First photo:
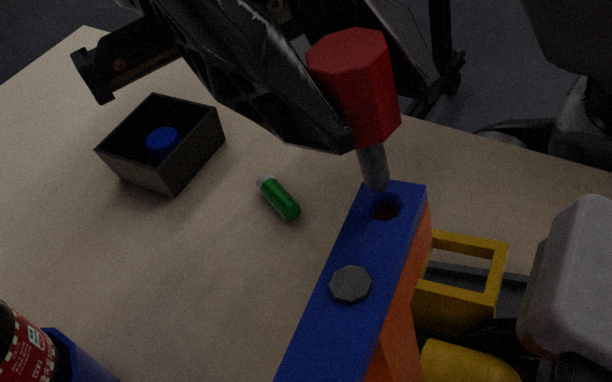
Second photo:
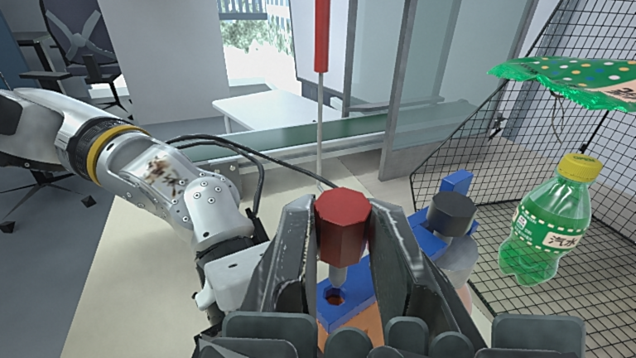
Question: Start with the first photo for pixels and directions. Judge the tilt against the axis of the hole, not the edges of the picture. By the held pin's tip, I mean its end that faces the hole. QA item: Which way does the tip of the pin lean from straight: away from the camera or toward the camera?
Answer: The tip leans 4° toward the camera.
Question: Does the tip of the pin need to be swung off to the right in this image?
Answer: No.
